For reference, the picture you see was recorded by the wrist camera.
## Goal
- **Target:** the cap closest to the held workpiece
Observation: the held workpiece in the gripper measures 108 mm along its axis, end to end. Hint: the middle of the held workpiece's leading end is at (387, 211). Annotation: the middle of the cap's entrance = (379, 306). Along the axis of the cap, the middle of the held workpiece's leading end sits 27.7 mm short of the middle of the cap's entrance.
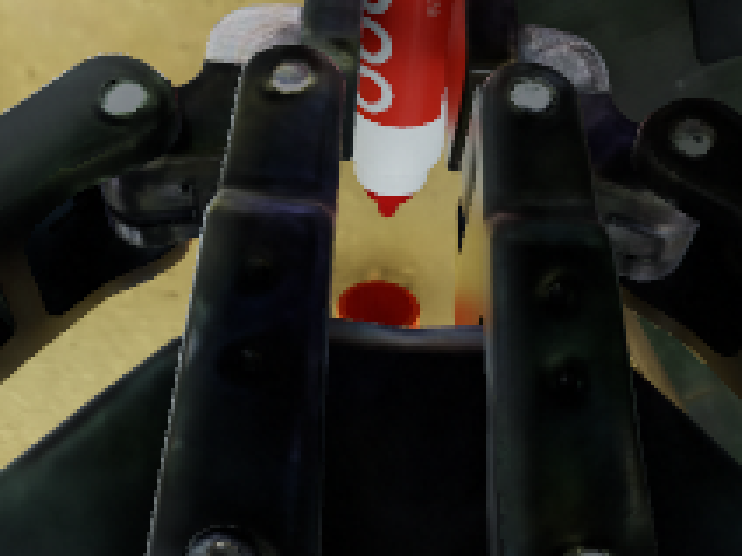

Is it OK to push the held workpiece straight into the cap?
Not yet. Tilt the held workpiece's tail end 7° away from the viewer, pivoting on its leading end. Shift the held workpiece 4.0 mm away from the viewer. Then slide it straight in.
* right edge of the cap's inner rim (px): (413, 308)
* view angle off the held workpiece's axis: 45°
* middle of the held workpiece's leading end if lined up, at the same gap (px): (386, 198)
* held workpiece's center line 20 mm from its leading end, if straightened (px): (394, 119)
